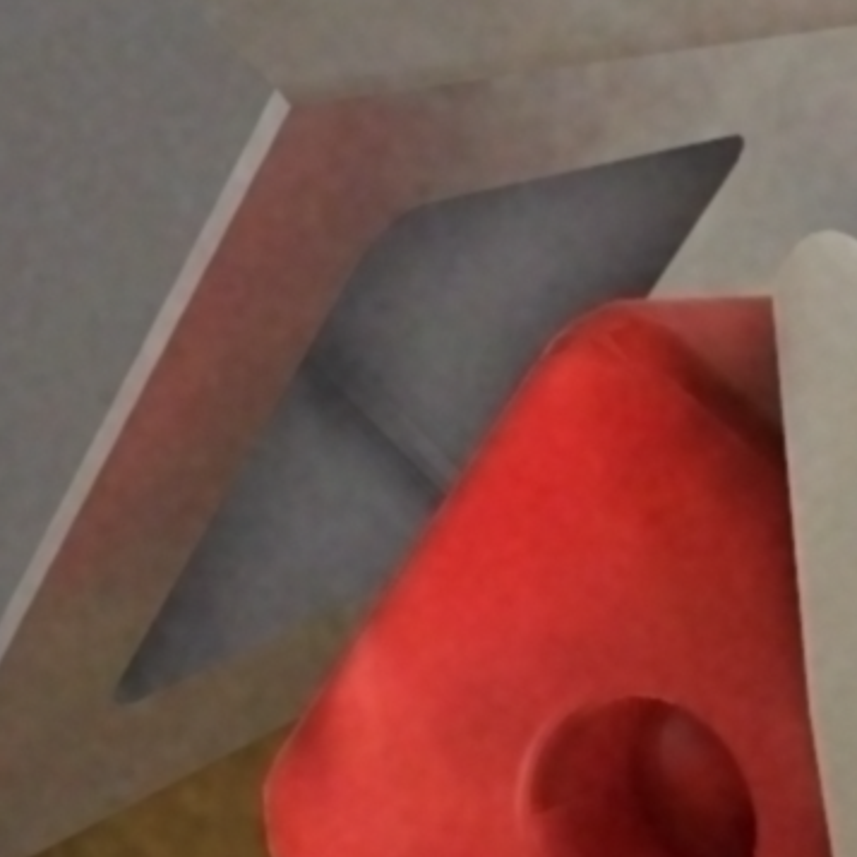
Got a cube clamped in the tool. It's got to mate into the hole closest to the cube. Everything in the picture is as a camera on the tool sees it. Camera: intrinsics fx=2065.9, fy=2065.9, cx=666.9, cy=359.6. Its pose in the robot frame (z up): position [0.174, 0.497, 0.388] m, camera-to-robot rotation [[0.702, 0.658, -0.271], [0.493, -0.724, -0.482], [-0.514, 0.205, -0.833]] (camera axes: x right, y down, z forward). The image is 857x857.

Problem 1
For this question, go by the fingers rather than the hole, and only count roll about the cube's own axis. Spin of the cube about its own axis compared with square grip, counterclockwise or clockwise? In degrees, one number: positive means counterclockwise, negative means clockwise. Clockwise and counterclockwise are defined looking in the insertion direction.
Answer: 0.5

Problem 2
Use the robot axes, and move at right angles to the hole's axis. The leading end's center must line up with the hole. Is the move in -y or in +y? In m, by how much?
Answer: 0.0000 m

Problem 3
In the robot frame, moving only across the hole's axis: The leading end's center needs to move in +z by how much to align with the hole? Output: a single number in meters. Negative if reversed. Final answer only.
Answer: -0.0005

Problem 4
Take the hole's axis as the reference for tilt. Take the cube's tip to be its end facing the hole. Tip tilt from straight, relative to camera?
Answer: 4.0° away from the camera.

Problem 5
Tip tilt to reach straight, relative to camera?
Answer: 4.0° toward the camera.

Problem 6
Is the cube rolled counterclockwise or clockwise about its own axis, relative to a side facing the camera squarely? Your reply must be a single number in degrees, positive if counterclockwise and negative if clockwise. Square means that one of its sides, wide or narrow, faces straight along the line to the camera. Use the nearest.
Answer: 24.6

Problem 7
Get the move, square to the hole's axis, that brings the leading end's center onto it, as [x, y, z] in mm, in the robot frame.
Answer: [0.0, 0.0, -0.5]

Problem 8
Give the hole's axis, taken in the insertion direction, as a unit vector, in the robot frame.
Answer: [-1.00, 0.00, 0.00]

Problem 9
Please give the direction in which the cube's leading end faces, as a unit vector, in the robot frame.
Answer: [-1.00, -0.07, -0.04]

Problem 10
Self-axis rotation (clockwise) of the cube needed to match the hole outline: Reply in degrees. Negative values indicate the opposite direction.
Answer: -10.0

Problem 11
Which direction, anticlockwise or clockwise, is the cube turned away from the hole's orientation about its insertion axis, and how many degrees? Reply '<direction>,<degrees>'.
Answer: clockwise,10.0

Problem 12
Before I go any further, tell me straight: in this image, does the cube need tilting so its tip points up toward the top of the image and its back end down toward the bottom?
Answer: Yes

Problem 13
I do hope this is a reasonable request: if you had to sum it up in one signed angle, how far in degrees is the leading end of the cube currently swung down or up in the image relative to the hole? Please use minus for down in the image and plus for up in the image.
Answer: -1.8°

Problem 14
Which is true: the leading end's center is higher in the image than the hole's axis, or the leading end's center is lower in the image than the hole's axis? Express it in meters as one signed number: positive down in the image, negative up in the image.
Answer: 0.0003

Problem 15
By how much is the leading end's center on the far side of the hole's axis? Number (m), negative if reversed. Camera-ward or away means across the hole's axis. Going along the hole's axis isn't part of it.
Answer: -0.0004
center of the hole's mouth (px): [446, 408]
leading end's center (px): [558, 526]
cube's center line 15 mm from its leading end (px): [758, 711]
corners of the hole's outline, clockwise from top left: [386, 211], [759, 129], [486, 539], [96, 720]
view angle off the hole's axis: 70.8°
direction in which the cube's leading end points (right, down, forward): [-0.71, -0.62, 0.33]
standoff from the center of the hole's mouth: 0.0096 m
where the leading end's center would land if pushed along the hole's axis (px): [441, 410]
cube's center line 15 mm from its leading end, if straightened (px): [754, 720]
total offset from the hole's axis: 0.0005 m
